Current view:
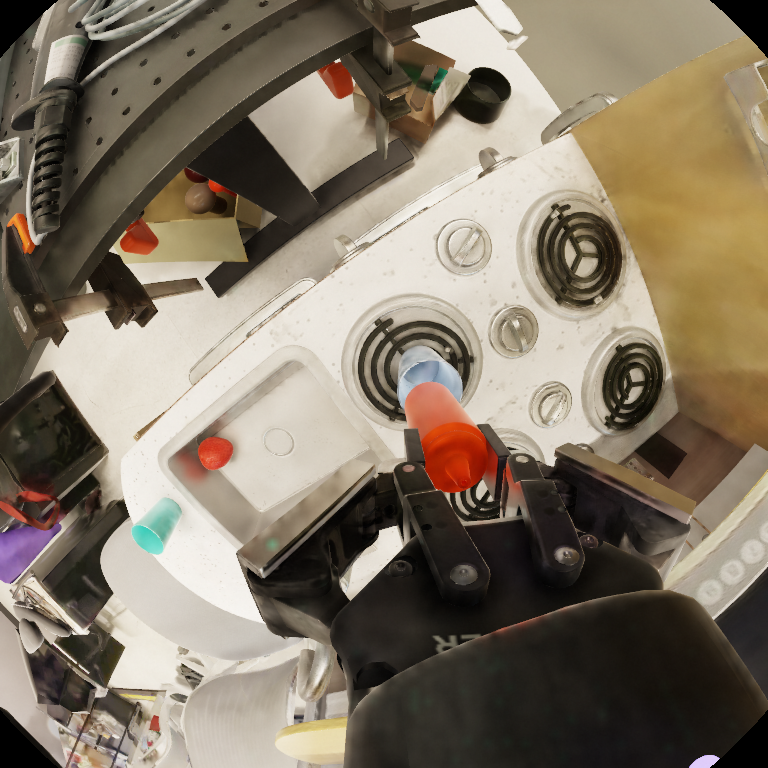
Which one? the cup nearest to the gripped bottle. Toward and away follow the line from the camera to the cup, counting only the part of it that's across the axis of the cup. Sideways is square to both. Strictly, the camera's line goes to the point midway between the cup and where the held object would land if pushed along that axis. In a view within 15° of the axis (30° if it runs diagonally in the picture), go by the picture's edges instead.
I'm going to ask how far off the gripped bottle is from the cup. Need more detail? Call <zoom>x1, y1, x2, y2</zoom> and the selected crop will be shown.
<zoom>320, 320, 560, 560</zoom>
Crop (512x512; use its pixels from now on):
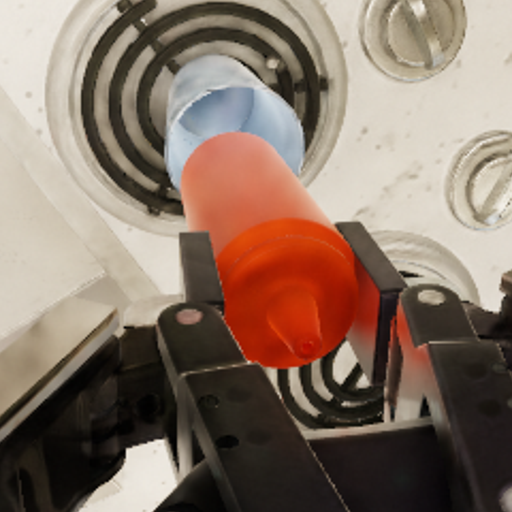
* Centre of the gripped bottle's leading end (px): (233, 182)
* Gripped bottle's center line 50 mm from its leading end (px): (259, 240)
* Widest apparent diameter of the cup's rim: 135 px
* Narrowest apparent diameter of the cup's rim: 125 px
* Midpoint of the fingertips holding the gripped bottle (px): (270, 257)
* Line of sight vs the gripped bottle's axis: 19°
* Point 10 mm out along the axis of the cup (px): (240, 162)
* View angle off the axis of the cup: 22°
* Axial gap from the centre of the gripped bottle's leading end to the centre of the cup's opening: 21.5 mm
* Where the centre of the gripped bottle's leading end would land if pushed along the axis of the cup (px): (223, 159)
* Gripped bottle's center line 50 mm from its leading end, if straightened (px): (264, 255)

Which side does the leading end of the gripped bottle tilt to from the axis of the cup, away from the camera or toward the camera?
Away

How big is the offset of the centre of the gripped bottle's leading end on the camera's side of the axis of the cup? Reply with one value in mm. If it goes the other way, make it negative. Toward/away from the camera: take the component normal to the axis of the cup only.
-0.2

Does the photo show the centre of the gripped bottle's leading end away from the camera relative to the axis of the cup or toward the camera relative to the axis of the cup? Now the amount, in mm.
Away, 0.2 mm
